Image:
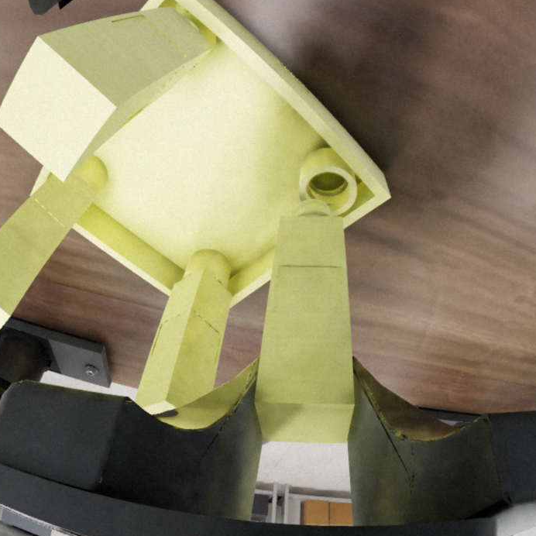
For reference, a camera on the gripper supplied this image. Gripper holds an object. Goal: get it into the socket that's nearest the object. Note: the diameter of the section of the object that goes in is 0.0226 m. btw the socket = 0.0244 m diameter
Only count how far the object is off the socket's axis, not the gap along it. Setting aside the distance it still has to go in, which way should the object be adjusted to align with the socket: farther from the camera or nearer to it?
Nearer
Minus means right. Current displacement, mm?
8.4 mm
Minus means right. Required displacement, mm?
-8.4 mm
